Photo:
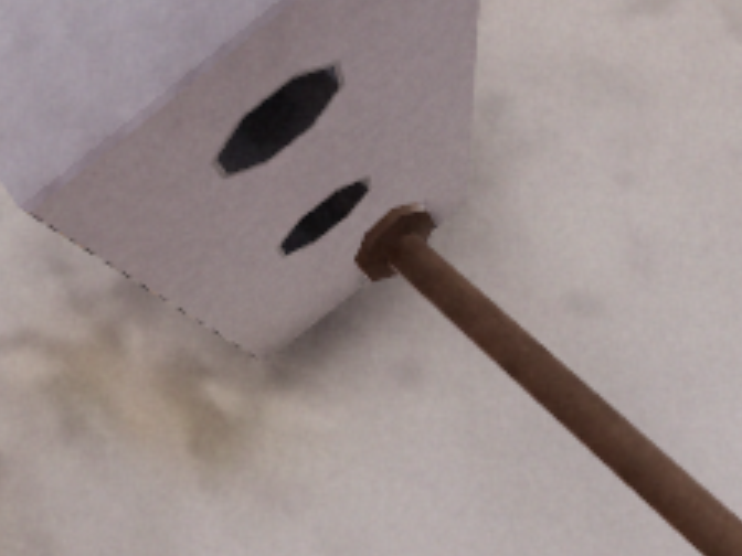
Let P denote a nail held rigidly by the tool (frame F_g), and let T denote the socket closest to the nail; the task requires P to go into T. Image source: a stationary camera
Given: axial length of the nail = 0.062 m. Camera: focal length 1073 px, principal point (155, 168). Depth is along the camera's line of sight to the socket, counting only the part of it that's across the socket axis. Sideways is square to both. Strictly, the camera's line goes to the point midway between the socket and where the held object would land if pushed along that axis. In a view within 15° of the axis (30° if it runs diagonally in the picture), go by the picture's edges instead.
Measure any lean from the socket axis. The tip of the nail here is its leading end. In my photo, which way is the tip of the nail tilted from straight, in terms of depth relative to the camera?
Away from the camera
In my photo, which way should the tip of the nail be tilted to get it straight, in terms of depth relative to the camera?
Toward the camera
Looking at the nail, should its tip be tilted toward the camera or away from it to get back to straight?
toward
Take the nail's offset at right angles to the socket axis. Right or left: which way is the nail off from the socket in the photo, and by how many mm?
Right, 0.6 mm
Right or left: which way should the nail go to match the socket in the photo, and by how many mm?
Left, 0.6 mm
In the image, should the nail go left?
Yes
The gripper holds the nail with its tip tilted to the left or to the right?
The tip is tilted to the left.
